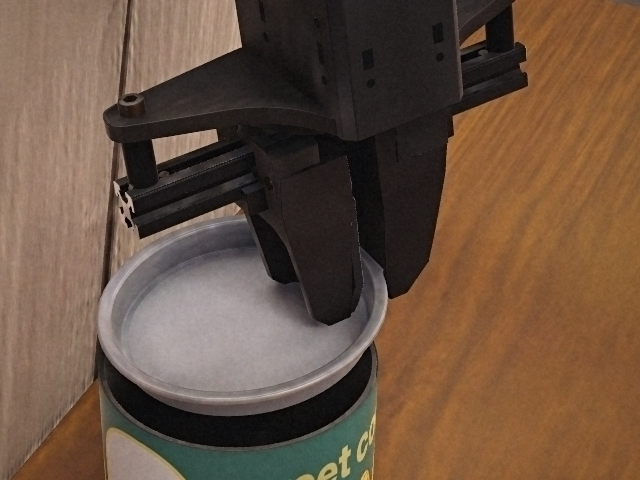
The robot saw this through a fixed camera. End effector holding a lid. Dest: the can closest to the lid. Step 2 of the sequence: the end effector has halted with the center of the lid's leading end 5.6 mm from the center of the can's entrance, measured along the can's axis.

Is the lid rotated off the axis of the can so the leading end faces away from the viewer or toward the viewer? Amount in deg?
away, 2°
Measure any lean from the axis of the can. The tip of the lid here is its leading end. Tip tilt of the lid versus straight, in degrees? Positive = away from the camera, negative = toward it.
+2°
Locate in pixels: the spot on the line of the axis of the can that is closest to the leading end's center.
(238, 340)
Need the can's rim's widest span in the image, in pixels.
268 px
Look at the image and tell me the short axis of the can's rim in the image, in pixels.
169 px
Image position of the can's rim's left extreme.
(103, 361)
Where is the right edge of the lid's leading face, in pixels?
(372, 317)
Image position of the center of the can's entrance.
(238, 359)
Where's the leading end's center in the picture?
(245, 329)
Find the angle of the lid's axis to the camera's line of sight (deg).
50°
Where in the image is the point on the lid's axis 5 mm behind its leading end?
(242, 312)
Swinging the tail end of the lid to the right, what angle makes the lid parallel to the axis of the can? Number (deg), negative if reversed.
6
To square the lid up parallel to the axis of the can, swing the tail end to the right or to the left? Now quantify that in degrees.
right, 6°
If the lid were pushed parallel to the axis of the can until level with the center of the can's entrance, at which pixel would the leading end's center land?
(245, 348)
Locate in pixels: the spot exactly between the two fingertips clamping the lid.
(351, 281)
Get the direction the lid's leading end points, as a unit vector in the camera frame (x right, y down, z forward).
[0.08, 0.79, 0.61]
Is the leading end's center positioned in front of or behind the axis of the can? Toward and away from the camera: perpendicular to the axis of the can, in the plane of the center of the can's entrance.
behind
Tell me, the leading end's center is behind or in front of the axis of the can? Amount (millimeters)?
behind, 4 mm
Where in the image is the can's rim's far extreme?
(237, 279)
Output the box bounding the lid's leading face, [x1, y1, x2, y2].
[118, 250, 373, 417]
